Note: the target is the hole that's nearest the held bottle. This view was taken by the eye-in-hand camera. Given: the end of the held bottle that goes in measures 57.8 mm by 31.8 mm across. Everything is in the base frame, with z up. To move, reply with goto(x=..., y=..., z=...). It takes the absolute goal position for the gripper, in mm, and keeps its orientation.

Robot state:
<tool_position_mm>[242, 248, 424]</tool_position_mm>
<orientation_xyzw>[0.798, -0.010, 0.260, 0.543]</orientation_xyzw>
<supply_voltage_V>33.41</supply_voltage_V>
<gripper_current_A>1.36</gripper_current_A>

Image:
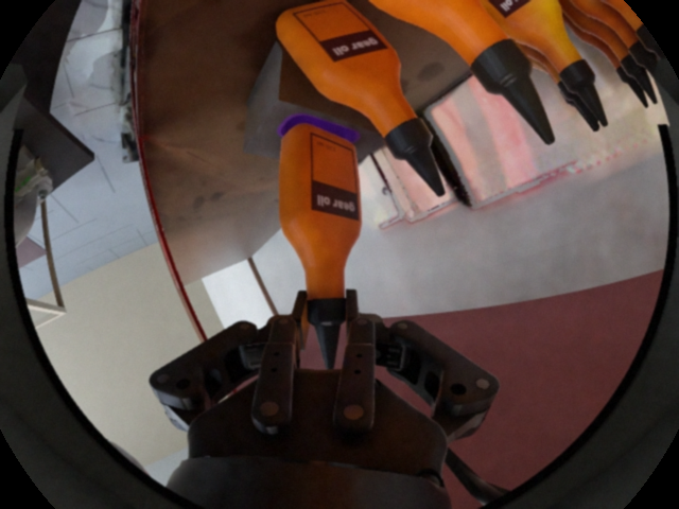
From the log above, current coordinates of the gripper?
[242, 248, 424]
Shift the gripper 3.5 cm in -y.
goto(x=242, y=213, z=424)
